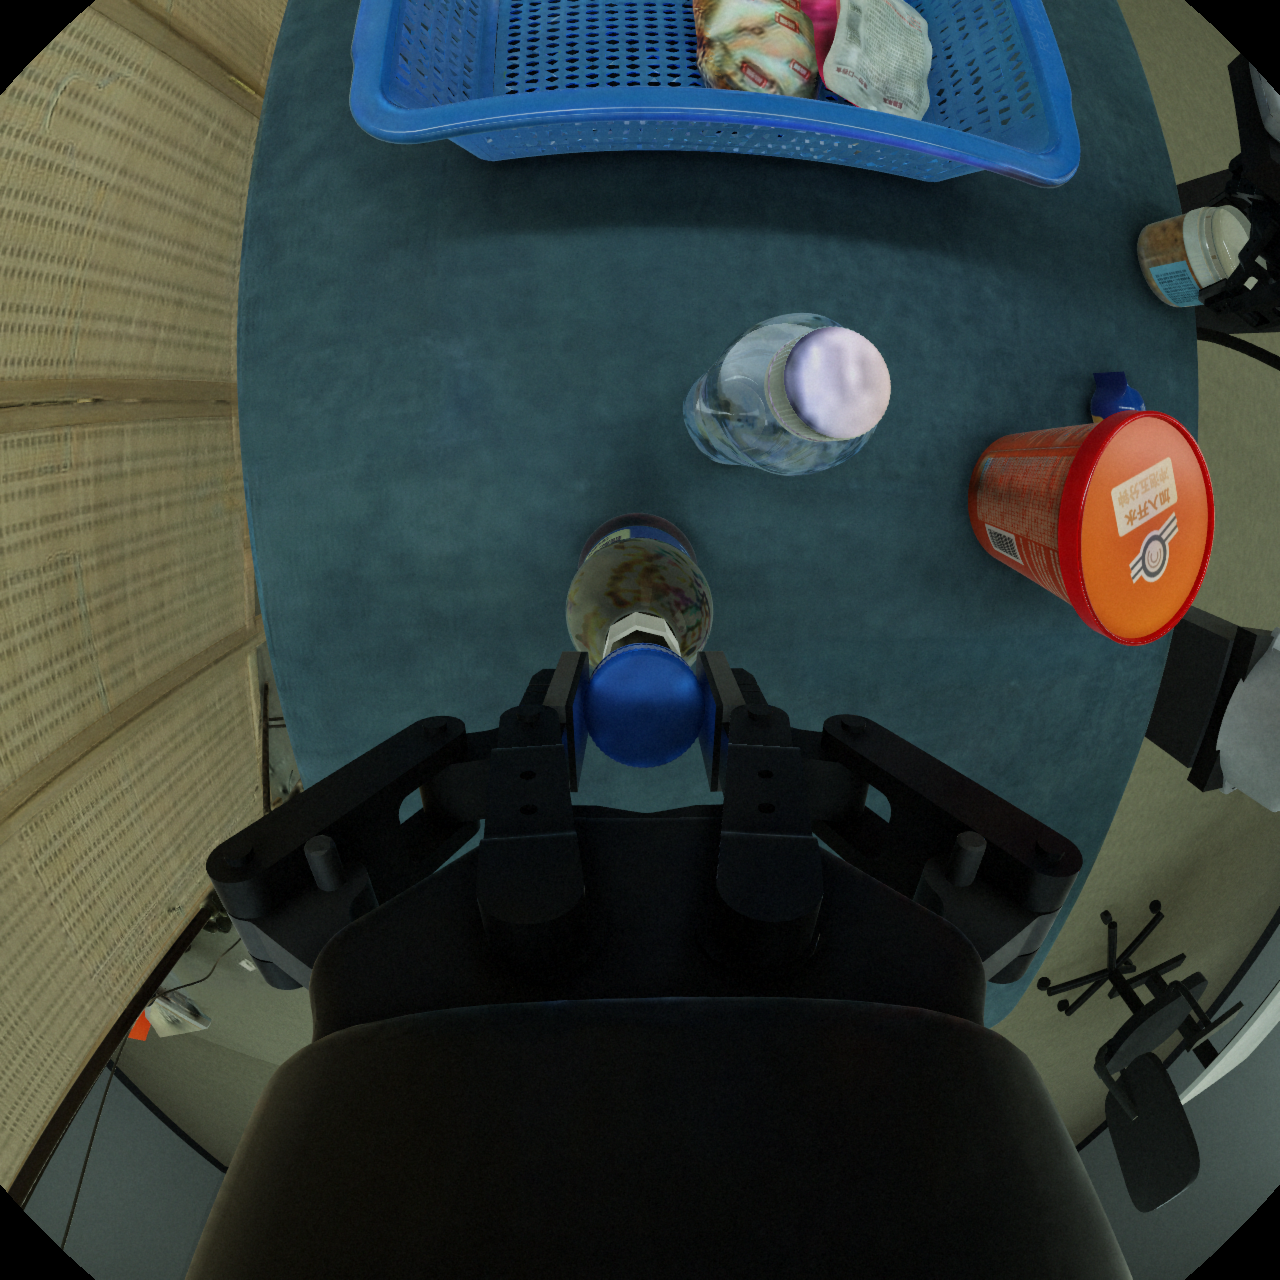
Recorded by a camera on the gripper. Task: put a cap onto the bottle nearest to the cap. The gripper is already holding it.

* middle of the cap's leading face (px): [642, 699]
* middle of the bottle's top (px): [641, 663]
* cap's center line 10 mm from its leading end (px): [643, 705]
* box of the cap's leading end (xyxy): [586, 643, 698, 754]
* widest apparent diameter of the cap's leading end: 113 px
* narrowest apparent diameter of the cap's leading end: 111 px
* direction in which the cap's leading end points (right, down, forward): [-0.02, -0.04, 1.00]
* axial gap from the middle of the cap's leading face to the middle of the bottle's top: 27.3 mm
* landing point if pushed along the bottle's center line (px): [641, 663]

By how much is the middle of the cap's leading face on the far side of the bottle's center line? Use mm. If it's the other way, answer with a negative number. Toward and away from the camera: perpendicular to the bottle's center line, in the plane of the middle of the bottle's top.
-0.1

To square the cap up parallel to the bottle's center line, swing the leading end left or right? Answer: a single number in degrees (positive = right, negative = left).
1

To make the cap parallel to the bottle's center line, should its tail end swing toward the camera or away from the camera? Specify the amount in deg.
away, 16°

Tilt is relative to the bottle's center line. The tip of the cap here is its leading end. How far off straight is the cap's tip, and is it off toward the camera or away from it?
16°, away from the camera
